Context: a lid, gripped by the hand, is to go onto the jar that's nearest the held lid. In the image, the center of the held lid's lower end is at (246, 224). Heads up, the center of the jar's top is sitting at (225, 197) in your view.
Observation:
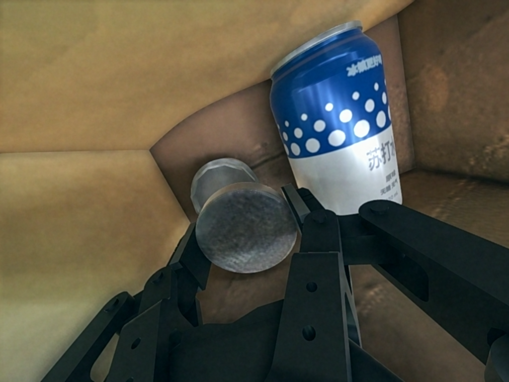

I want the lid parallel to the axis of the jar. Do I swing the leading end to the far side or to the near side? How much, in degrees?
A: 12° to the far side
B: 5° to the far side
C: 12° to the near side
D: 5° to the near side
B
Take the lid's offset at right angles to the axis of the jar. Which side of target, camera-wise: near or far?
Far.
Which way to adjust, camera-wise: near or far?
Near.
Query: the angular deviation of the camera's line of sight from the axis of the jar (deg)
21°
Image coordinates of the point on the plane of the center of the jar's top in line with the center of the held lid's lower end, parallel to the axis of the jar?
(246, 207)
